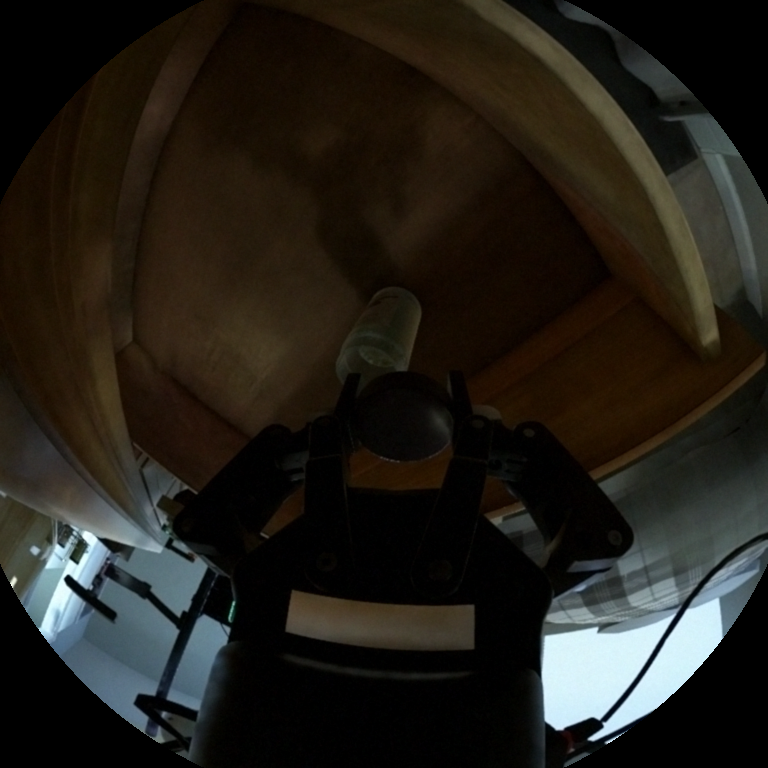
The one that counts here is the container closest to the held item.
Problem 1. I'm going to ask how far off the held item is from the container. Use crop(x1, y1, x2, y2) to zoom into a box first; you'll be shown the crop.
crop(310, 240, 550, 480)
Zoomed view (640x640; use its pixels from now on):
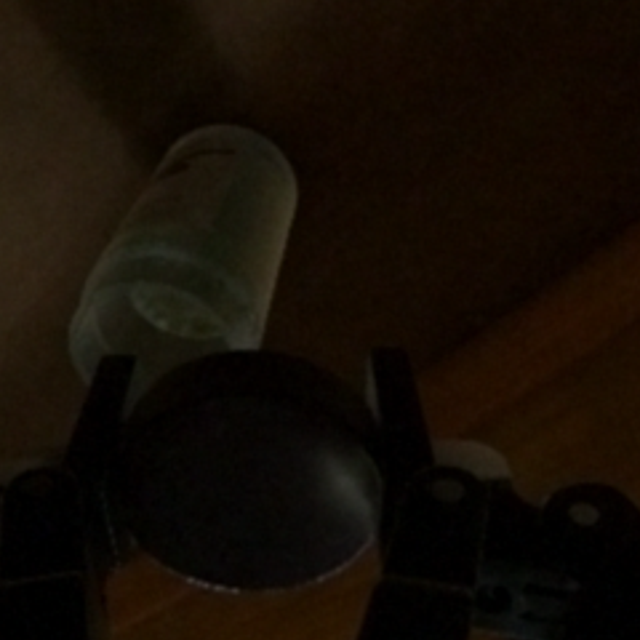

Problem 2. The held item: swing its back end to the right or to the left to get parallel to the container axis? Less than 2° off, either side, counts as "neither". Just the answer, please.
left

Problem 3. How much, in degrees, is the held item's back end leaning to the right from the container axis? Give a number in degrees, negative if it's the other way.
+6

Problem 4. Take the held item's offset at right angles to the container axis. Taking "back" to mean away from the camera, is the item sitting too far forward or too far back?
too far forward

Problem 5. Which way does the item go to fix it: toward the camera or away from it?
Away from the camera, 14.0 mm.

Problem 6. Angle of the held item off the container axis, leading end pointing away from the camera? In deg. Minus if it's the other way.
+6

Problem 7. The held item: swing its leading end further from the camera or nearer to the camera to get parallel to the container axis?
nearer

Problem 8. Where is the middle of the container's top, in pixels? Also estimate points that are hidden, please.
(154, 358)

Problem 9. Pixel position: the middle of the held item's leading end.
(252, 456)

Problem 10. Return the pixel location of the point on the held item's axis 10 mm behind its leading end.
(249, 497)

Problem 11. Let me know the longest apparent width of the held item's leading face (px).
259 px

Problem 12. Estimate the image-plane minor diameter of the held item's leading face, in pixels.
196 px

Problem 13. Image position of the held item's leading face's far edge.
(219, 540)

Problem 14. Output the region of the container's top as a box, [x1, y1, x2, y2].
[69, 281, 244, 425]

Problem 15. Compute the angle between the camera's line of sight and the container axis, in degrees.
41°

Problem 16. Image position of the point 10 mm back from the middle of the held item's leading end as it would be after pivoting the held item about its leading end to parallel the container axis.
(242, 500)

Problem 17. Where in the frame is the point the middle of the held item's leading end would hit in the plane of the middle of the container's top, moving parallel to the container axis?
(277, 343)
